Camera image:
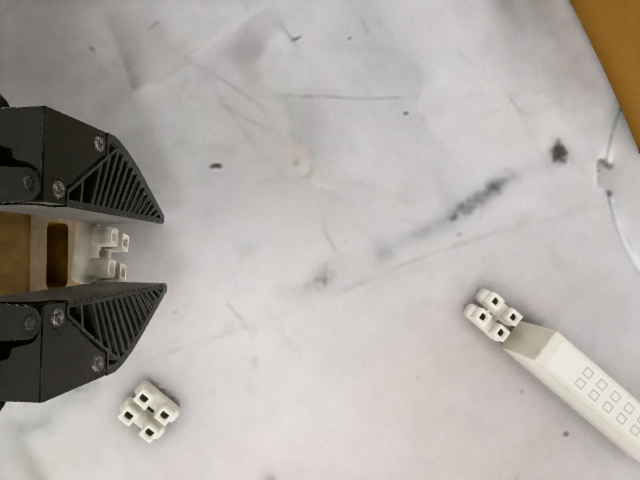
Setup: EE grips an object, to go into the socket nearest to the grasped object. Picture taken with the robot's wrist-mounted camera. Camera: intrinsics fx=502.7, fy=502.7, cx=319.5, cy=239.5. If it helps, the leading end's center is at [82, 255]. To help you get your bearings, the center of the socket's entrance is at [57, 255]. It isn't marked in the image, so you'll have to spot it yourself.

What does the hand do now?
Tilt the object's rear end 8° farther from the camera, pivoting on its leading end. Twist it 12° counterclockwise, as seen from its rear end. Shift the object 3.1 mm farther from the camera. Then guide it straight in.

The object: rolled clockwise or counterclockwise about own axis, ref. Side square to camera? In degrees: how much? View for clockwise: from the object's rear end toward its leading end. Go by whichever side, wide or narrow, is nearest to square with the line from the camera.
Clockwise, 11°

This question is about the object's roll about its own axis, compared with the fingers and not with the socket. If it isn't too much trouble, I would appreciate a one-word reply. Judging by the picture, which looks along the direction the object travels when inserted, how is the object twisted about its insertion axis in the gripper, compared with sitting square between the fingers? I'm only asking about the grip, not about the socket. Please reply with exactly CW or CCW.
CW

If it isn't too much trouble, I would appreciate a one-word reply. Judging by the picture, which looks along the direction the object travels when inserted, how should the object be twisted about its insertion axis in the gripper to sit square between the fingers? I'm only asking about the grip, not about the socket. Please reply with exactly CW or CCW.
CCW

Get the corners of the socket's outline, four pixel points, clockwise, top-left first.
[47, 221], [68, 224], [67, 286], [46, 290]

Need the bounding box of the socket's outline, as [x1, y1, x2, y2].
[46, 221, 68, 290]

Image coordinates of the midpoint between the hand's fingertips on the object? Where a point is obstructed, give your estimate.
[132, 252]

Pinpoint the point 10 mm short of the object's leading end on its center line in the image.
[108, 254]

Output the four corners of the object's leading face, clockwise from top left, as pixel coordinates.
[74, 221], [95, 232], [90, 287], [67, 280]

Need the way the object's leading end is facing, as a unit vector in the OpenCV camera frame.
[-1.00, 0.01, 0.02]

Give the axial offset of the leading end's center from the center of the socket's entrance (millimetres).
10.2 mm

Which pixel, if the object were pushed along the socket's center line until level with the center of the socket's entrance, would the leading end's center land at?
[54, 255]

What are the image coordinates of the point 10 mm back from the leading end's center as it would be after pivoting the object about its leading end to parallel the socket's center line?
[109, 255]

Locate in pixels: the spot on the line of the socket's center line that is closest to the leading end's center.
[85, 255]
